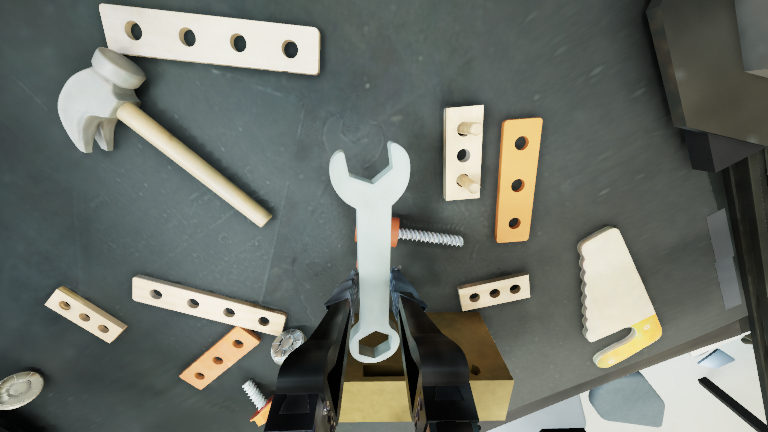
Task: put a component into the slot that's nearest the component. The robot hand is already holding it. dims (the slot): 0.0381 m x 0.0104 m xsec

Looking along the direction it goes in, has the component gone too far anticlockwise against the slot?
Yes

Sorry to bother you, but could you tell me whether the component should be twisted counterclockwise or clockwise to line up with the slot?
Clockwise

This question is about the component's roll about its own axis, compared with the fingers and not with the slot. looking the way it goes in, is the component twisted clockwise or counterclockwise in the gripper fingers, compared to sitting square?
counterclockwise

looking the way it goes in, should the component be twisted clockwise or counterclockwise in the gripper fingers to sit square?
clockwise

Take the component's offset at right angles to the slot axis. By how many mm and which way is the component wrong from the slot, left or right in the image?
9.0 mm left

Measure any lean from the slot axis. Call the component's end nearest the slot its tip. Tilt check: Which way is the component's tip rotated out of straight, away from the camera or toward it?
The tip is rotated 3° away from the camera.

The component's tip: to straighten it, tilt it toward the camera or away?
Toward, by 3°.

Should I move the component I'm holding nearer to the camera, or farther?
I should move it farther.

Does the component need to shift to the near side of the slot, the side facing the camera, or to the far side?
far
